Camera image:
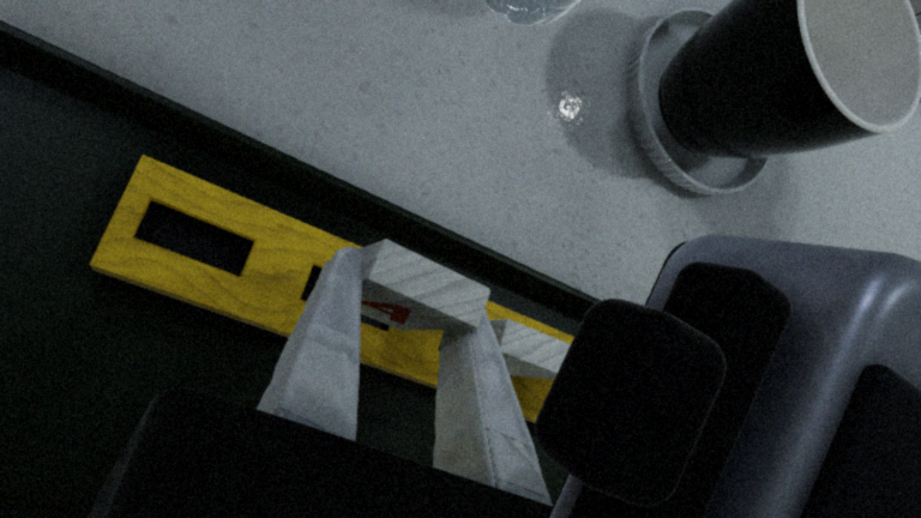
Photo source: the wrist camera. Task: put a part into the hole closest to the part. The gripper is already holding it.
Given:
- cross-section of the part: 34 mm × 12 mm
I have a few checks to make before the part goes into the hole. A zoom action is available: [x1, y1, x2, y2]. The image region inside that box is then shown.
[240, 160, 500, 420]
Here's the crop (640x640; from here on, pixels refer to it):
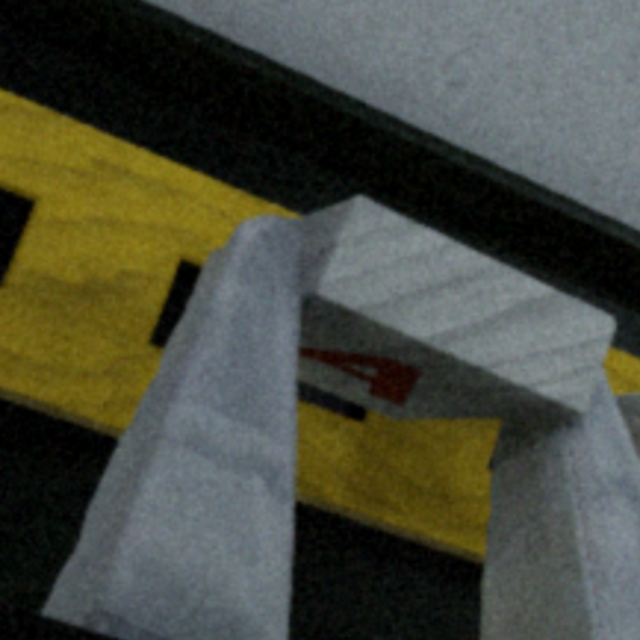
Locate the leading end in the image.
(305, 336)
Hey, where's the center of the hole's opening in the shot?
(276, 342)
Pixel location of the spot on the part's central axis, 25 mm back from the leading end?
(370, 325)
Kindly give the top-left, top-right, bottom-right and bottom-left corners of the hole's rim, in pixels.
(181, 254), (395, 340), (366, 426), (147, 344)
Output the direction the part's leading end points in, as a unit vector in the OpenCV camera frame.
[-0.46, 0.11, 0.88]
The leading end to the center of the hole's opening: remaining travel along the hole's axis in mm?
22.9 mm
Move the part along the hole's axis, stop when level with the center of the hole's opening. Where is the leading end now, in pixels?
(257, 346)
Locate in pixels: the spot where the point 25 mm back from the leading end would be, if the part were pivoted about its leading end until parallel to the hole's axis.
(368, 322)
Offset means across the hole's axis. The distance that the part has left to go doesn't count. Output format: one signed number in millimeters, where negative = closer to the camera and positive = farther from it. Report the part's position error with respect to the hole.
-2.9
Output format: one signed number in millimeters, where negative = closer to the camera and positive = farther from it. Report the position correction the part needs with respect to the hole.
2.9
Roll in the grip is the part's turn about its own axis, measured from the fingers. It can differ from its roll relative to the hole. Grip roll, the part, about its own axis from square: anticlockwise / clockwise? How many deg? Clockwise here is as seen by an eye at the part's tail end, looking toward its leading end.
0 degrees
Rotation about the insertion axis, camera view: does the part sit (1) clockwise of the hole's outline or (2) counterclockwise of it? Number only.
1
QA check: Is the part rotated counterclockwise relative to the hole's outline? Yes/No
No
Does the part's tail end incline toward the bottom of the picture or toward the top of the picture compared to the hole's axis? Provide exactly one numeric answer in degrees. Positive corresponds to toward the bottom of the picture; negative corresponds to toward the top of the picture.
1
